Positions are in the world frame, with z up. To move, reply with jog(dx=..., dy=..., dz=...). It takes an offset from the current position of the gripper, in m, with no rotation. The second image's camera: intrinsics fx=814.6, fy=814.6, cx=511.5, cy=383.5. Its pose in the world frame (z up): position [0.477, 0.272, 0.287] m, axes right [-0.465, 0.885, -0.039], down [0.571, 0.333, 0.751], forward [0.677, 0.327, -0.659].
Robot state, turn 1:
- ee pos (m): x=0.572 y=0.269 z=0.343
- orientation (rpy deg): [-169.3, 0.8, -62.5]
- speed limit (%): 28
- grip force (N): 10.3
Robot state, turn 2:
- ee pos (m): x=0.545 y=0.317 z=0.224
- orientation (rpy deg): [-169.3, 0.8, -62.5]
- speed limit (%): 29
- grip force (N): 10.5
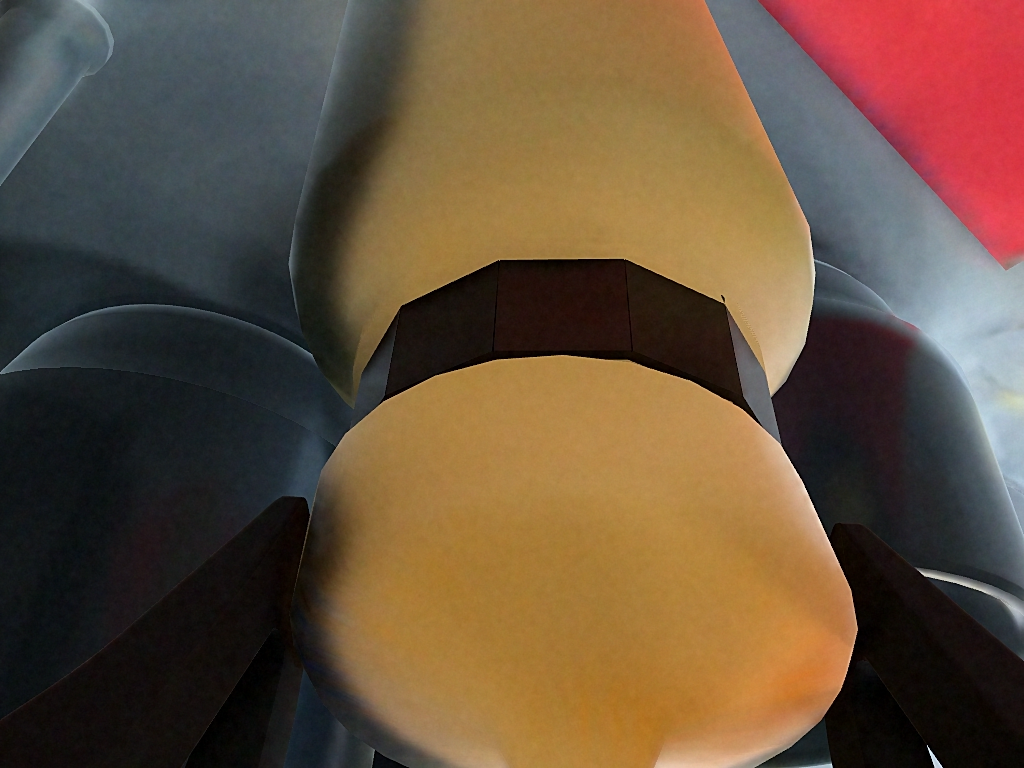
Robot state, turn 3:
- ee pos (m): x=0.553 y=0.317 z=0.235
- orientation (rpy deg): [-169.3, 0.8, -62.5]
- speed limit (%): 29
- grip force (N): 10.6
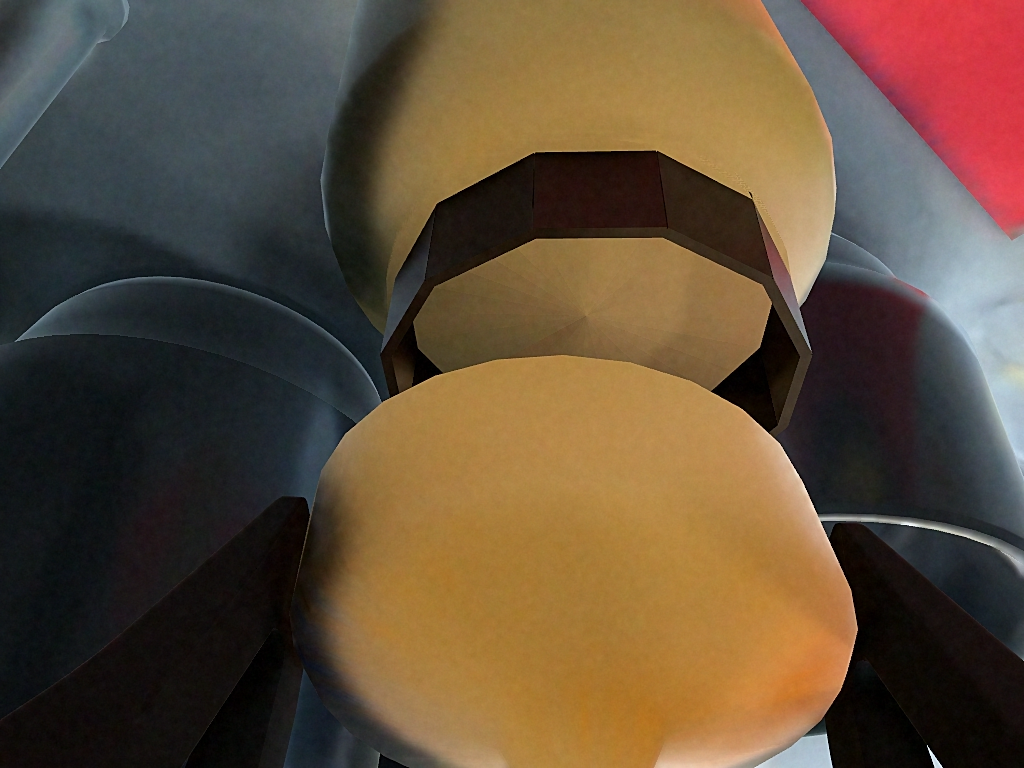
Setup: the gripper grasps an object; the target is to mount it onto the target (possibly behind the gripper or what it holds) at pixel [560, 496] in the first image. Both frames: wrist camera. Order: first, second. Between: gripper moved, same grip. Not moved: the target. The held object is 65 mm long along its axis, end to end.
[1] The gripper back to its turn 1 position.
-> jog(dx=0.019, dy=-0.048, dz=0.108)
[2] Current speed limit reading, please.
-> 29%
